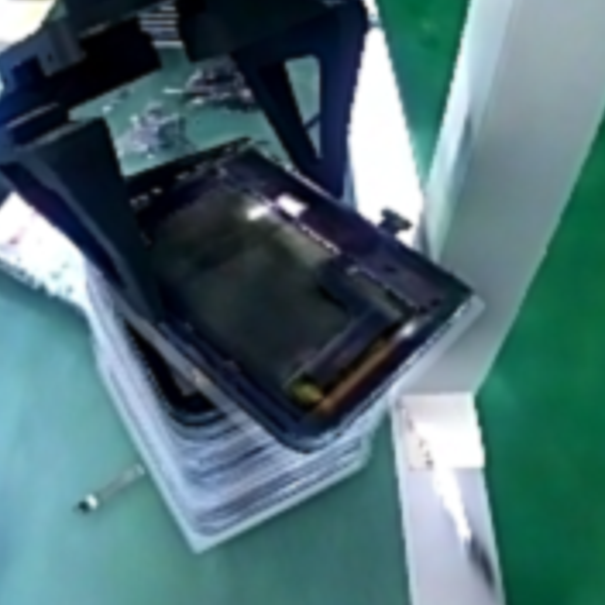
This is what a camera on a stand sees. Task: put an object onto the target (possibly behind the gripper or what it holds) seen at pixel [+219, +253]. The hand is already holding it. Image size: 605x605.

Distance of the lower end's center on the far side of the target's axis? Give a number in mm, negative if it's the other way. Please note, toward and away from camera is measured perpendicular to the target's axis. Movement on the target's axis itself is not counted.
-16.0
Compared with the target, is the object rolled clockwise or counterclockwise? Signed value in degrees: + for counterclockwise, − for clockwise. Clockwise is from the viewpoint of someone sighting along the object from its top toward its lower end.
+15
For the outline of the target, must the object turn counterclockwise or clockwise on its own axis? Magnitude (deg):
Clockwise, 15°
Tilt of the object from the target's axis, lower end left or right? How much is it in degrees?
0°
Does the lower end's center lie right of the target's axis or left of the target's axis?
Right
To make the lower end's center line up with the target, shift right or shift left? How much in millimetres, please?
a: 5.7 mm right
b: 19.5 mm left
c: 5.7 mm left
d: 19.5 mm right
b
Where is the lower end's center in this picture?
(270, 280)
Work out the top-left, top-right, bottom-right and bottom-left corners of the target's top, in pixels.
(62, 195), (248, 134), (406, 318), (178, 425)
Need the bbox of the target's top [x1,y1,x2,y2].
[62, 134, 406, 425]
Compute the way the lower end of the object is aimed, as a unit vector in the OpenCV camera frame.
[-0.07, 0.72, 0.69]
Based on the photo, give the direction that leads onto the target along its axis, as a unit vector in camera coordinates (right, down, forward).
[-0.06, 0.71, 0.70]
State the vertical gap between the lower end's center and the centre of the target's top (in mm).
3.5 mm
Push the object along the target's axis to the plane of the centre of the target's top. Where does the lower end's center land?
(270, 286)
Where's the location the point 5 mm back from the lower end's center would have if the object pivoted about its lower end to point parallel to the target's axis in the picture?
(270, 271)
